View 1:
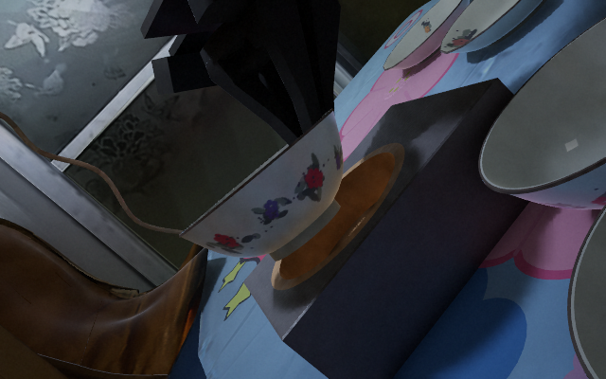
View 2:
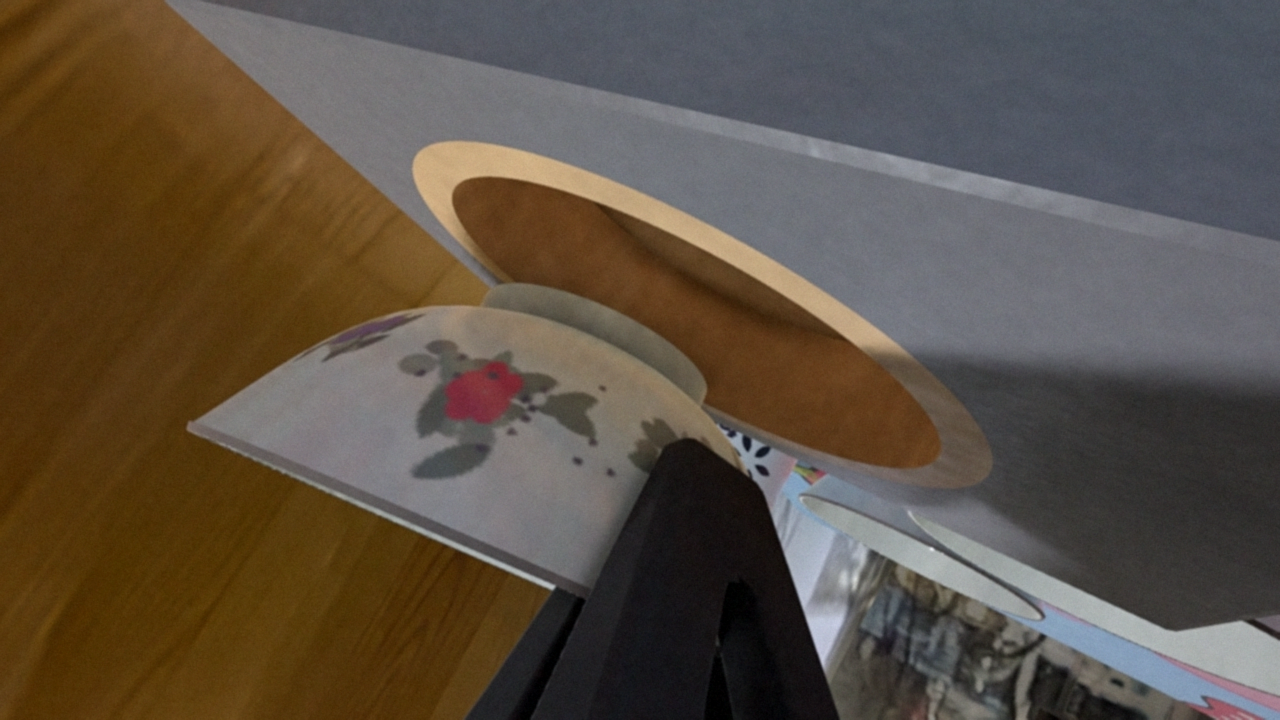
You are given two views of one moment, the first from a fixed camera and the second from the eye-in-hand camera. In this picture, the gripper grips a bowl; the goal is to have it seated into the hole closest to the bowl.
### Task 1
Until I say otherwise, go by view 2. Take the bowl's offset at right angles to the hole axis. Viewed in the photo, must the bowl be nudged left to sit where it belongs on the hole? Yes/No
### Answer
No

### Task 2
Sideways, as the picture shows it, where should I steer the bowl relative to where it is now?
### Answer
Further right

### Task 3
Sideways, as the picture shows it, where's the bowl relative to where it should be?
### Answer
Too far left

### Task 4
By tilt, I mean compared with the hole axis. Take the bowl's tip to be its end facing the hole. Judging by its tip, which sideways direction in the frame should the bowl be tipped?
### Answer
Right

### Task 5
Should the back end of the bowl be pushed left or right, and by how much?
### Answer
Left, 6°

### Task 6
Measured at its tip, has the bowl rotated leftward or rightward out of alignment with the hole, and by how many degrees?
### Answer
Leftward, 6°

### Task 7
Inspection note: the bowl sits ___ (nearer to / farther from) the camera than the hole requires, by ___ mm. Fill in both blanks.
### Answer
Farther from, 12.2 mm

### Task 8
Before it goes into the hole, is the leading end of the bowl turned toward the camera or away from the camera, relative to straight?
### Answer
away

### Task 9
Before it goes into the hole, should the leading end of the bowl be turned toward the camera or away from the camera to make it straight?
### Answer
toward

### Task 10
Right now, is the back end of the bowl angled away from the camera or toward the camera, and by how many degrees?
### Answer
Toward the camera, 9 degrees
